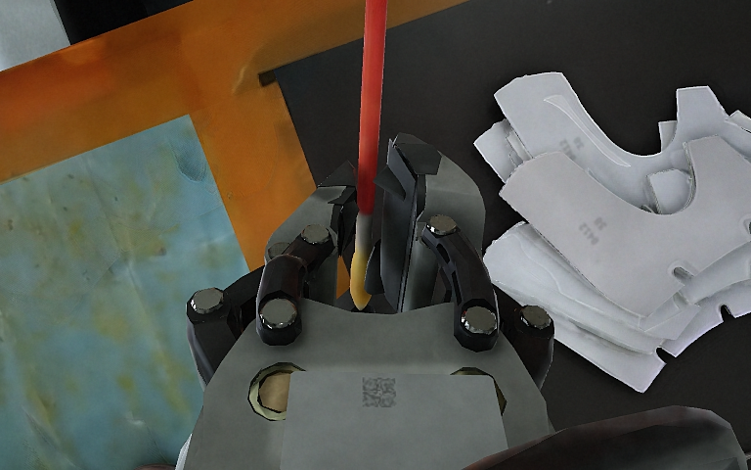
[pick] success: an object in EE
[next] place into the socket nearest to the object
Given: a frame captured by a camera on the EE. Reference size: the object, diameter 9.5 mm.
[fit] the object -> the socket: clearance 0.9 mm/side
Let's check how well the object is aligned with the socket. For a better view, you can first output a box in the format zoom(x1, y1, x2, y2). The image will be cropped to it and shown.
zoom(310, 240, 410, 340)
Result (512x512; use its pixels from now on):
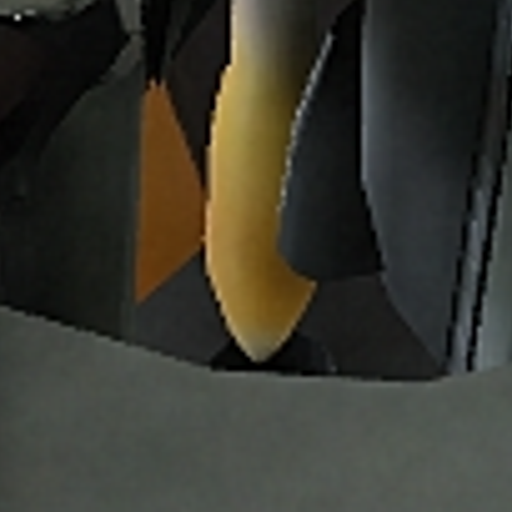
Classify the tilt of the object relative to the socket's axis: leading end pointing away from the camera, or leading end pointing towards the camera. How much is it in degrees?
7° towards
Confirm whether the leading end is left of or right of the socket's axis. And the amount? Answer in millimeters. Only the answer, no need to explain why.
0.4 mm left
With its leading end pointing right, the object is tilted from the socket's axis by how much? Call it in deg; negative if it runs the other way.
-12
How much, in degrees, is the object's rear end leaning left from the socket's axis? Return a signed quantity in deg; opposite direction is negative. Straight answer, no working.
-12
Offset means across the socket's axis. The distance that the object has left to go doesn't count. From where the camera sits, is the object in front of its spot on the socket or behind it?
behind
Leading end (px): (258, 362)
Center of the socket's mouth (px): (268, 383)
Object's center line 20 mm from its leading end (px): (269, 170)
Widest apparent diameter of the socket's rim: 138 px
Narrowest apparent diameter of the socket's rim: 107 px
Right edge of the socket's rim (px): (336, 367)
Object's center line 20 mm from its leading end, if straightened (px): (221, 198)
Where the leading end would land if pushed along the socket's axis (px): (260, 369)
